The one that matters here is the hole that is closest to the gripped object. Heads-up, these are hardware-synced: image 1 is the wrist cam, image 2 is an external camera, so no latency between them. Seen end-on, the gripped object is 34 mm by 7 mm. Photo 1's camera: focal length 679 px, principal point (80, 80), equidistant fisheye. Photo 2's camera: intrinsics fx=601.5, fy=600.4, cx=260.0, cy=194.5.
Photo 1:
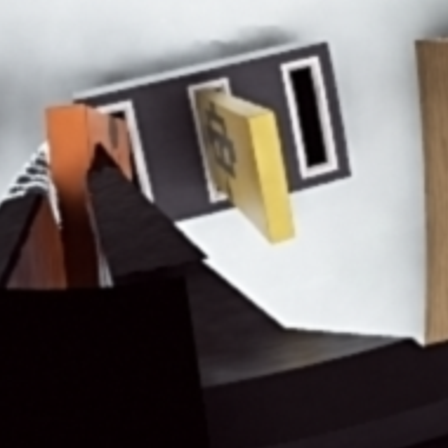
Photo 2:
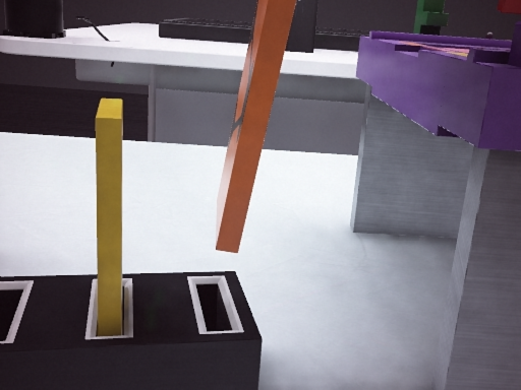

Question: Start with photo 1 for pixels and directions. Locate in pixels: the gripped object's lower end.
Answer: (119, 178)
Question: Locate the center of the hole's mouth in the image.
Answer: (123, 163)
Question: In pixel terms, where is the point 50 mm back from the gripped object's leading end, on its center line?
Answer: (101, 189)
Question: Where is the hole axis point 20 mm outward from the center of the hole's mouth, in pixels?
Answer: (128, 175)
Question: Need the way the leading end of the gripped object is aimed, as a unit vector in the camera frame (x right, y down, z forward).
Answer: [0.14, 0.09, 0.99]
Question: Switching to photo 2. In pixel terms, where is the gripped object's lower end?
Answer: (226, 224)
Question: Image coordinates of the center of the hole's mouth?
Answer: (213, 302)
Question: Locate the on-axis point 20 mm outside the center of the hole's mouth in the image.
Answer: (216, 248)
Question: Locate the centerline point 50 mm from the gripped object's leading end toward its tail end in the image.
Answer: (258, 78)
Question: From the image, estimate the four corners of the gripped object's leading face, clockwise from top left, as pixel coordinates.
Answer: (216, 199), (236, 202), (237, 254), (215, 250)
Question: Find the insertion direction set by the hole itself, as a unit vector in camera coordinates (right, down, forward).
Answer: [-0.07, 0.95, 0.29]
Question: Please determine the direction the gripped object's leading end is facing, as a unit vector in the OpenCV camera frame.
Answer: [-0.21, 0.88, 0.43]
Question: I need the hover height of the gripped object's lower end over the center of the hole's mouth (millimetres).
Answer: 28.9 mm
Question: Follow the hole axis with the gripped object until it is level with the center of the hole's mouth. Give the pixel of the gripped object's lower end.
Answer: (222, 304)
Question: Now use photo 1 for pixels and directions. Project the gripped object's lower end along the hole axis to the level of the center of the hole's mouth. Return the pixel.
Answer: (114, 160)
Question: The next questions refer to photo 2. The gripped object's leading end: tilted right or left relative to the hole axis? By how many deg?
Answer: left, 8°
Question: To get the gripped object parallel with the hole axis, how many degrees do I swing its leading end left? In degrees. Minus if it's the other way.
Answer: -8
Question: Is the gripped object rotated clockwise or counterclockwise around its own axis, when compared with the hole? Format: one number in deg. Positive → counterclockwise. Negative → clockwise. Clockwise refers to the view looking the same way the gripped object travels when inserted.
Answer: -7
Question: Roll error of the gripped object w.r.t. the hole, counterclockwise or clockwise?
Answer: clockwise
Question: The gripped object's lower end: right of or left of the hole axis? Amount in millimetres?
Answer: right, 3.0 mm
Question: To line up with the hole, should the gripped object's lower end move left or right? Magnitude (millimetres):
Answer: left, 3.0 mm
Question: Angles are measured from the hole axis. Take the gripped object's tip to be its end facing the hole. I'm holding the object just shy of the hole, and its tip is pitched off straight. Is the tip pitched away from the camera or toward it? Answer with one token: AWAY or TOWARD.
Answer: AWAY
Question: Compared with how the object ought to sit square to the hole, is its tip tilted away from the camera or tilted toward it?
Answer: Away from the camera
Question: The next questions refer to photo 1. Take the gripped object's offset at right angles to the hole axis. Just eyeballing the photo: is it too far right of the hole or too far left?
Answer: It's too far left.
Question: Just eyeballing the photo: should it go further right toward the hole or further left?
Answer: It should go further right.
